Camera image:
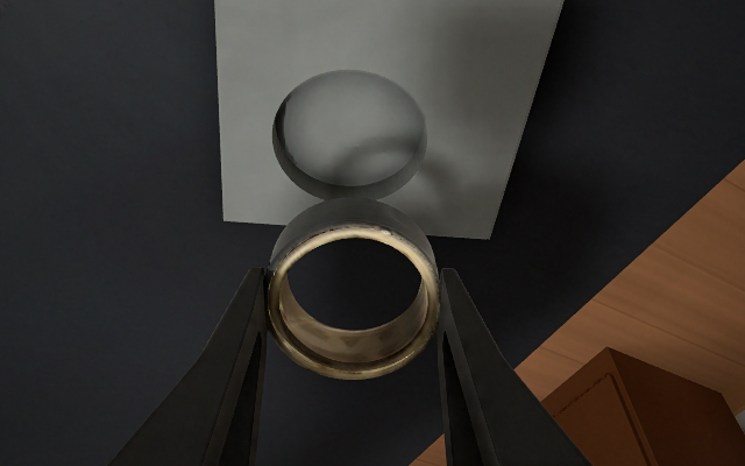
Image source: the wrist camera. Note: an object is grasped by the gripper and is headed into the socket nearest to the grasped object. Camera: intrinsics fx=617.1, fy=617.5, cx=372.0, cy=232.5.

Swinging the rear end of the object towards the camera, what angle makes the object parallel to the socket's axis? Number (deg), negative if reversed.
-16
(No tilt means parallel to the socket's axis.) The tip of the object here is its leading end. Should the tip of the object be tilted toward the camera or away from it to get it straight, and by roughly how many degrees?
Toward the camera, 16°
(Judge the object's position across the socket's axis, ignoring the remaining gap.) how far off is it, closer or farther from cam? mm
farther, 17.5 mm
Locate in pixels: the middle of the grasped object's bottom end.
(353, 274)
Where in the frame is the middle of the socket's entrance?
(350, 141)
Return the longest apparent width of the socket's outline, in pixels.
155 px
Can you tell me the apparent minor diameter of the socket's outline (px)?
133 px
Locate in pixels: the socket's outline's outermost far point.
(351, 204)
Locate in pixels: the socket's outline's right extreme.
(427, 140)
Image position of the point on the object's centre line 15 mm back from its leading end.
(353, 301)
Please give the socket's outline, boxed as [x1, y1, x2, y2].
[272, 69, 426, 203]
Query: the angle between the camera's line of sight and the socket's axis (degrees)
31°
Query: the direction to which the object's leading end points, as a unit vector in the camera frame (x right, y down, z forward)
[-0.02, -0.39, 0.92]
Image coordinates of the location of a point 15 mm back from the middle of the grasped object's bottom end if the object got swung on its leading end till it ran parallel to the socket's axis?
(354, 315)
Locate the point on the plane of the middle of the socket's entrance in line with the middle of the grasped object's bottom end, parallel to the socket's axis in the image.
(351, 188)
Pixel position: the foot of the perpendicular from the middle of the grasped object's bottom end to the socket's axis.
(351, 224)
